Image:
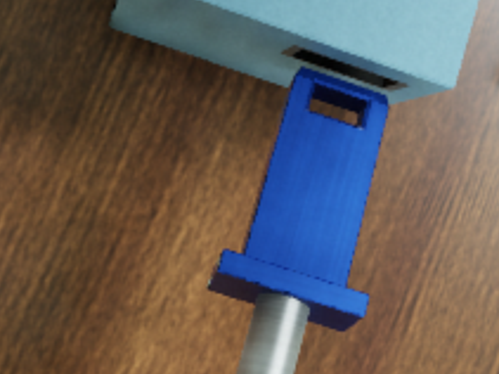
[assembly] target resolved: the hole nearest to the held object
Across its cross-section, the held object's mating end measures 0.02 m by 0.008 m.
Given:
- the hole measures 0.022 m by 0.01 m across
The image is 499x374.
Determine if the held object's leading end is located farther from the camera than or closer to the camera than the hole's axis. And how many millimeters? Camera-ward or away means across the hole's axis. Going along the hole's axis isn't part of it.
Can't tell exactly from this view: probably between 14.0 mm closer and 4.0 mm closer. A closer look or another angle would help.

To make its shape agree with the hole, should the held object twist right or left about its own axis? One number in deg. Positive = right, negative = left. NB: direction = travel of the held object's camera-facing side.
7

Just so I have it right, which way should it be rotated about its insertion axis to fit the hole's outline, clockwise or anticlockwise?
Clockwise

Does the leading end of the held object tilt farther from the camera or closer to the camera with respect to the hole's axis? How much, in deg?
18° farther

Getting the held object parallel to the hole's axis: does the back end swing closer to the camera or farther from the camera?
Farther

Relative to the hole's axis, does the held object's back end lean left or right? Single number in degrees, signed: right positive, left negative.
1

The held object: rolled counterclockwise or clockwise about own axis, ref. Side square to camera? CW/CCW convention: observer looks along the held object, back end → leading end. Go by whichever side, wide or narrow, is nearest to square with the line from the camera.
Clockwise
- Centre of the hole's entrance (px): (344, 69)
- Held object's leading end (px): (340, 86)
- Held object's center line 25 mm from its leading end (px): (311, 196)
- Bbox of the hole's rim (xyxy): [290, 48, 399, 88]
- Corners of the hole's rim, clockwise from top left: (290, 55), (302, 48), (399, 82), (383, 88)
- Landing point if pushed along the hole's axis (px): (347, 62)
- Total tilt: 18°
